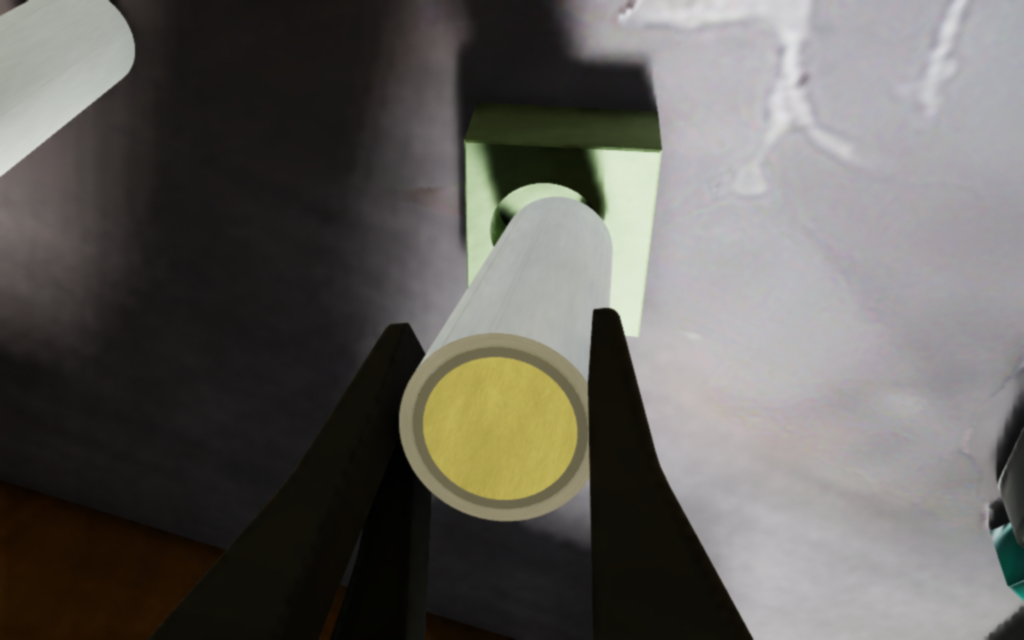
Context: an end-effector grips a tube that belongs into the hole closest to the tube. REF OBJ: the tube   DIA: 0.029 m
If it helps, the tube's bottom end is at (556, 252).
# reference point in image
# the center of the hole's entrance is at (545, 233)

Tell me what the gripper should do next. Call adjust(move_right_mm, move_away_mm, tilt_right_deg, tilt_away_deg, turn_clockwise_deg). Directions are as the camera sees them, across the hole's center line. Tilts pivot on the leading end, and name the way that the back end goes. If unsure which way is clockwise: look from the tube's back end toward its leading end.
adjust(-3.6, 1.1, 3, 18, 0)
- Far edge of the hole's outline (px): (540, 279)
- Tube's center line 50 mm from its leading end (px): (538, 307)
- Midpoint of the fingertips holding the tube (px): (507, 336)
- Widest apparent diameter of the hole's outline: 111 px
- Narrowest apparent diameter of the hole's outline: 96 px
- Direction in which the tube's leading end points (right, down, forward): [0.12, -0.30, 0.95]
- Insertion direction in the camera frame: [0.09, -0.59, 0.81]
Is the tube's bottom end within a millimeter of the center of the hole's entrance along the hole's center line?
No
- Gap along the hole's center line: 11 mm
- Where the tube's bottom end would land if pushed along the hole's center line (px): (558, 231)
